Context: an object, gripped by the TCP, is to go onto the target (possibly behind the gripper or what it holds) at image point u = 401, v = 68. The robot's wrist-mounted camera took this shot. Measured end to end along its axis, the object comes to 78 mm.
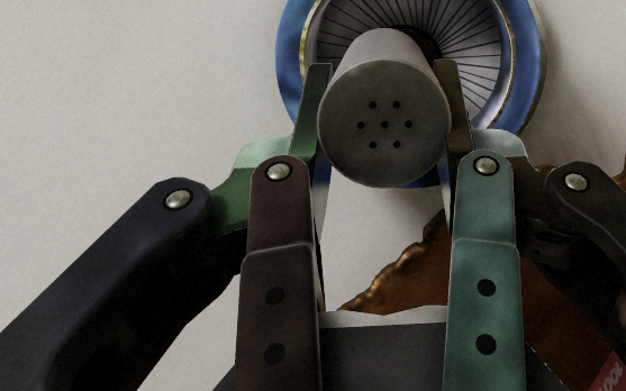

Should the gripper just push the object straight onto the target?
Not yet. Swing the object's rear end 3 degrees left and 2 degrees toward the top of the picture, pivoting on its leading end. Move the object 6.5 mm right. Then push it straight on.
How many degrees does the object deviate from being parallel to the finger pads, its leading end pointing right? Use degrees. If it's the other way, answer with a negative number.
-1
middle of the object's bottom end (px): (384, 69)
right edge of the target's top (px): (440, 68)
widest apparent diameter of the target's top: 78 px
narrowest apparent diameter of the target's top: 75 px
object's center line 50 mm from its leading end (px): (384, 98)
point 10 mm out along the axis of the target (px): (400, 72)
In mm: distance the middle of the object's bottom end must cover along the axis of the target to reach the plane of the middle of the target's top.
Unclear from nearly end-on: about 0 to 13 mm. A side view would settle it.
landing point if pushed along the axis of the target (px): (384, 68)
